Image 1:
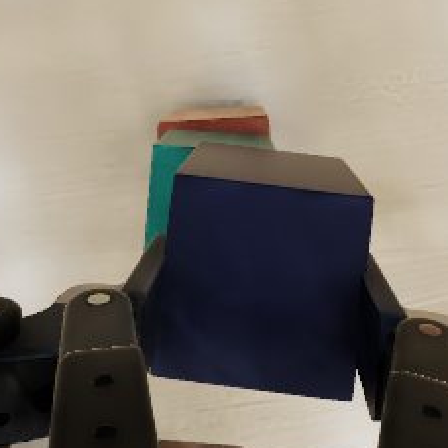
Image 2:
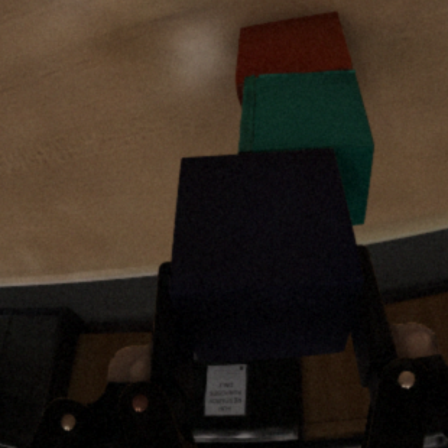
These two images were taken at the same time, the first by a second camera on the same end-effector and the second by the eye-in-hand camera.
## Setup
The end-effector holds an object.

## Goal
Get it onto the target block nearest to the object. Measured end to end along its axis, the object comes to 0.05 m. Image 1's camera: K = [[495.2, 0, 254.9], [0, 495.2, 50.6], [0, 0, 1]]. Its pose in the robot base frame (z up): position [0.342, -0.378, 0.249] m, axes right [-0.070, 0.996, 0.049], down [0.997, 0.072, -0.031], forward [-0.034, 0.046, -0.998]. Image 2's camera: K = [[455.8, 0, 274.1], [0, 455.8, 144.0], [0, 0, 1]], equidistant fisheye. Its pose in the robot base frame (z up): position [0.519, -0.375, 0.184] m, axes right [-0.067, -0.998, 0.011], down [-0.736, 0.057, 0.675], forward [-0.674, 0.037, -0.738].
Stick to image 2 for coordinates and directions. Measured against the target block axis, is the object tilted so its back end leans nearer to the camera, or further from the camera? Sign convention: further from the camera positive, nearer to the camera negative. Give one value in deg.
-1
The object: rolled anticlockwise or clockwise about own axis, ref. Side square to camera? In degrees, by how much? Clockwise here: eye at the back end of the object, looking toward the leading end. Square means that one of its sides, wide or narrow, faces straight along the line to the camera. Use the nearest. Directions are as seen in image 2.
0°
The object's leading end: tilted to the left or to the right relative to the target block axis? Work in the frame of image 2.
Left
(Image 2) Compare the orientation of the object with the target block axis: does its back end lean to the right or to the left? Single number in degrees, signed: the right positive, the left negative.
3
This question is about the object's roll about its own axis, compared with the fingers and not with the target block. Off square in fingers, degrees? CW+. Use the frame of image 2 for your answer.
+2°
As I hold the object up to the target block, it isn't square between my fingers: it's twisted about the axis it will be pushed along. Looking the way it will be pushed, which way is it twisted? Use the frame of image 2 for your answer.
Clockwise
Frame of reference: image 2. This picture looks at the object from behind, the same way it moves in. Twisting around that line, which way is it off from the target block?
Clockwise.
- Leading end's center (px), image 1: (262, 221)
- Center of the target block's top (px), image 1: (213, 213)
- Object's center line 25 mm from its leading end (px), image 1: (262, 248)
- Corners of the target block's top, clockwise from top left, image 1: (151, 144), (283, 152), (274, 281), (141, 274)
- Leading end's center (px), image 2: (260, 202)
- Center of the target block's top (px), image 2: (307, 192)
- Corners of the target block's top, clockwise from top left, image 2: (236, 151), (375, 144), (365, 225), (251, 232)
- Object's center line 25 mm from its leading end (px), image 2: (264, 260)
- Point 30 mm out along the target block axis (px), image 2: (312, 262)
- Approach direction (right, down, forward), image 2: [-0.01, -0.67, 0.74]
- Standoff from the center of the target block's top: 4.0 mm
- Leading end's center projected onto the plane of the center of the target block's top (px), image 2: (260, 194)
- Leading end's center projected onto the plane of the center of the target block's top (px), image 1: (261, 217)
